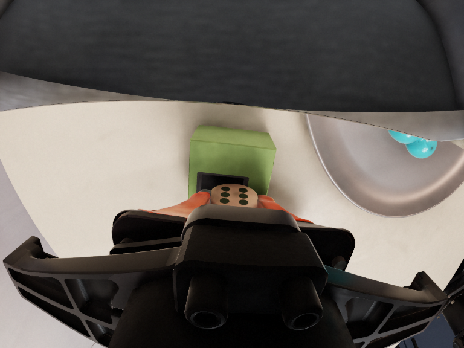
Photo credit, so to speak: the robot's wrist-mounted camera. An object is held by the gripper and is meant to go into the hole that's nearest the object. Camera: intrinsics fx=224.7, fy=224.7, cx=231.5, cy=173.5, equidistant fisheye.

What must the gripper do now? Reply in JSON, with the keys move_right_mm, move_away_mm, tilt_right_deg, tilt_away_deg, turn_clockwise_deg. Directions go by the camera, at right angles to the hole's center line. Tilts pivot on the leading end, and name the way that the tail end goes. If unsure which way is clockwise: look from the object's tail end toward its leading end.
{"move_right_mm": -8.0, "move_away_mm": -3.1, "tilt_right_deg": 1, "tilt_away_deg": -1, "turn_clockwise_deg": 2}
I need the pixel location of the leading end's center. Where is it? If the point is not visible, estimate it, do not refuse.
(232, 202)
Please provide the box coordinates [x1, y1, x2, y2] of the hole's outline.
[197, 173, 246, 217]
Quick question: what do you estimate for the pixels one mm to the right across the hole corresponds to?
1.5
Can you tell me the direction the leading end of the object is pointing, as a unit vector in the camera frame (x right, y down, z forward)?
[0.02, -0.46, 0.89]
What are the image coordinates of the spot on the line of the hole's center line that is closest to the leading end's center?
(220, 197)
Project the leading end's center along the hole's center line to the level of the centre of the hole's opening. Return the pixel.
(232, 201)
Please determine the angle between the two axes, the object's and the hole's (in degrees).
1
